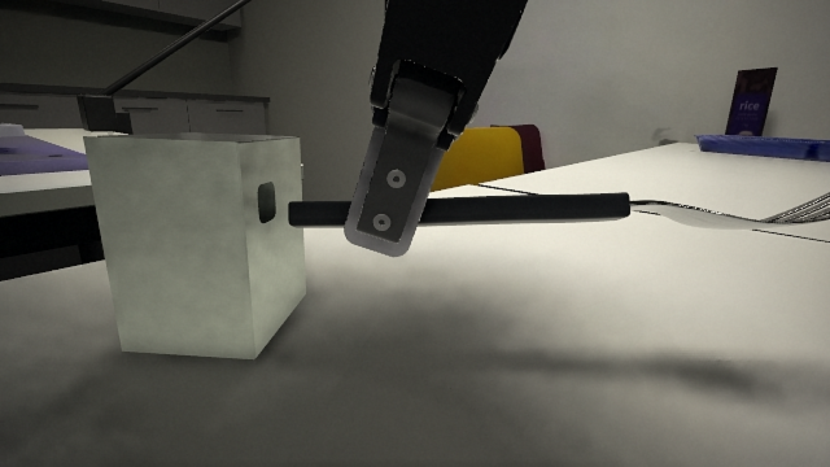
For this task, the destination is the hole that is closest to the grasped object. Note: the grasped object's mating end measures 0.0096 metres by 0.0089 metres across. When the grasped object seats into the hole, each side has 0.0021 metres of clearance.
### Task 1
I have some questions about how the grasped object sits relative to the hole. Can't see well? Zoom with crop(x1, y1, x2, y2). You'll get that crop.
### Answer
crop(210, 140, 350, 280)
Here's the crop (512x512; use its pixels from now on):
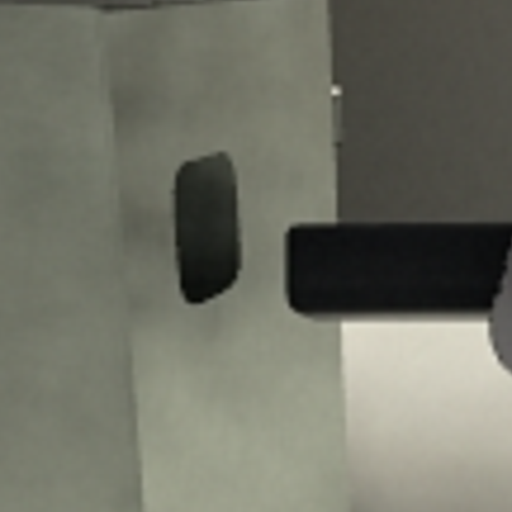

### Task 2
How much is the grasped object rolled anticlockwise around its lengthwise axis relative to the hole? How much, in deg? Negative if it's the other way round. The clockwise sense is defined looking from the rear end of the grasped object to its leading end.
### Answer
-21

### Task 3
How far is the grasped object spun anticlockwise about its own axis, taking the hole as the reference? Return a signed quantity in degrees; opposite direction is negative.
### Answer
-21

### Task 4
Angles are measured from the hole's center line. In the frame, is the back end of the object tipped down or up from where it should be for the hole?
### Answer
up

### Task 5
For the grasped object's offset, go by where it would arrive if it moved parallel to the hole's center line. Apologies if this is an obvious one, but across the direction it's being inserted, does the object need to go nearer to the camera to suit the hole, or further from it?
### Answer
nearer
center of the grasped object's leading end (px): (298, 274)
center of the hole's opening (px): (208, 228)
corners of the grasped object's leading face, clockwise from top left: (282, 221), (315, 237), (314, 324), (280, 313)
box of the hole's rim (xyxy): [173, 152, 240, 304]
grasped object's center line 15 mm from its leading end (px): (455, 270)
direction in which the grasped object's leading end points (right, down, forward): [-1.00, 0.02, 0.05]
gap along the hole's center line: 6 mm
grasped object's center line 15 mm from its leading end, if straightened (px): (455, 281)
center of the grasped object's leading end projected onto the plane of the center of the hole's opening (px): (232, 271)
